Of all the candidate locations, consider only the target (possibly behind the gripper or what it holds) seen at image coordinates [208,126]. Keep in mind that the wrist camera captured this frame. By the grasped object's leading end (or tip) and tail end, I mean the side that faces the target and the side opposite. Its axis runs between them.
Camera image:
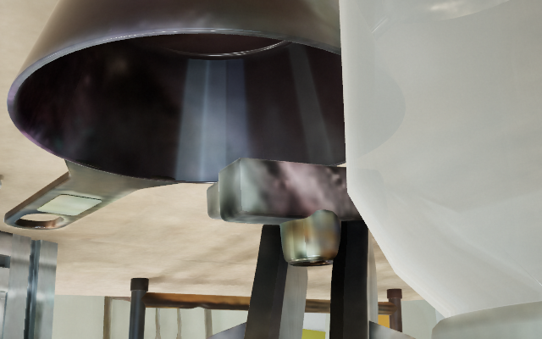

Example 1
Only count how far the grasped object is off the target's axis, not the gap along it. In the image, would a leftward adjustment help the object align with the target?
Yes
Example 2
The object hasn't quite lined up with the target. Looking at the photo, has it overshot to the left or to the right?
It has overshot to the right.
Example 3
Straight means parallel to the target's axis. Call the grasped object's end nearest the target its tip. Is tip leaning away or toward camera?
toward
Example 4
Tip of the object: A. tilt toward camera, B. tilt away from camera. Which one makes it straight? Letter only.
B
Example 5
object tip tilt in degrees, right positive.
-3
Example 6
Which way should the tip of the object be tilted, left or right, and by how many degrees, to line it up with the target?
Right, 3 degrees
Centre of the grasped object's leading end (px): (290, 177)
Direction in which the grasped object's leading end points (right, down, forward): [-0.08, -0.96, 0.27]
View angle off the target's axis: 68°
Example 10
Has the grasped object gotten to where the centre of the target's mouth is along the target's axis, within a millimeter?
No
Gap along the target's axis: 13.1 mm
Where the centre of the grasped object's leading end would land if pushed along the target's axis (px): (288, 124)
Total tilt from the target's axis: 4°
